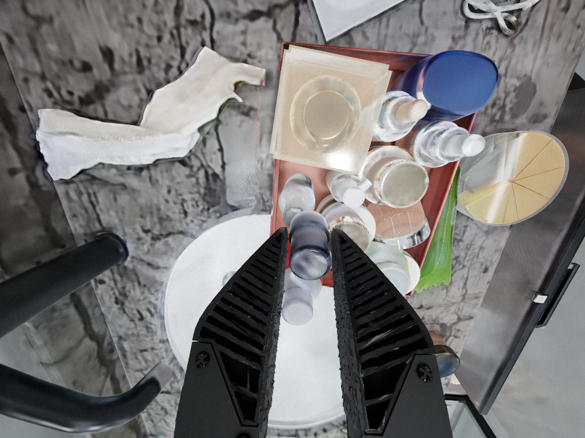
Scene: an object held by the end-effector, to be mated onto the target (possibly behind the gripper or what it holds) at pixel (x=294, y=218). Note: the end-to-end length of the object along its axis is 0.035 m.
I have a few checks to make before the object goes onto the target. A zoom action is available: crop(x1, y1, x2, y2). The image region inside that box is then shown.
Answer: crop(230, 180, 330, 280)
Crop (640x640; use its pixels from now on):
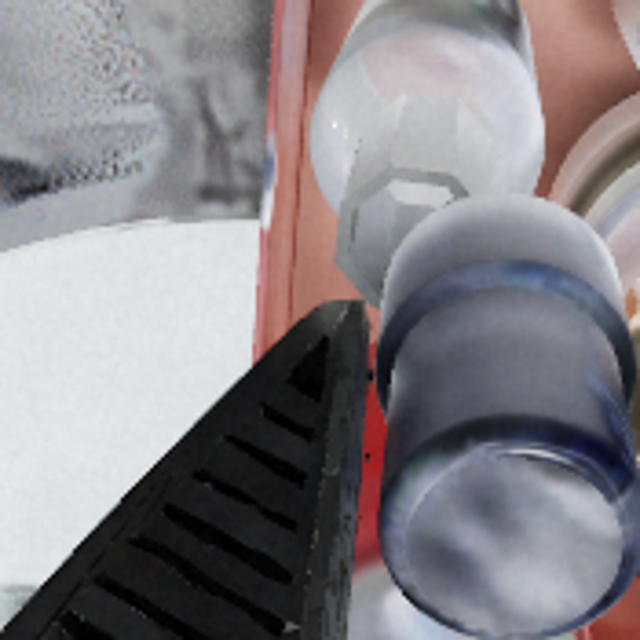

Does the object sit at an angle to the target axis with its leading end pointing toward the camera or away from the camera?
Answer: Toward

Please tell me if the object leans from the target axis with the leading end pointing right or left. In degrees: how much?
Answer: Left, 1°

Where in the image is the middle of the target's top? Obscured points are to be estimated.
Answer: (412, 242)

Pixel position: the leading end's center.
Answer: (501, 301)

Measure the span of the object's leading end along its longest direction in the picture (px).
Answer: 237 px

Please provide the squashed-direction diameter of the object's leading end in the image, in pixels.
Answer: 209 px

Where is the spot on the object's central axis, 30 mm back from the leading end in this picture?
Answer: (511, 500)

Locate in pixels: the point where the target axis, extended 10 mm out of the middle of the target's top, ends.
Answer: (406, 279)

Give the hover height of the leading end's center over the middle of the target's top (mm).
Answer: 15 mm

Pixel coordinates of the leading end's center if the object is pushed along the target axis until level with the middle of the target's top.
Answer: (499, 243)

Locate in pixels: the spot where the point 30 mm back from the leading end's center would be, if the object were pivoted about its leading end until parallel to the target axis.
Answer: (506, 469)
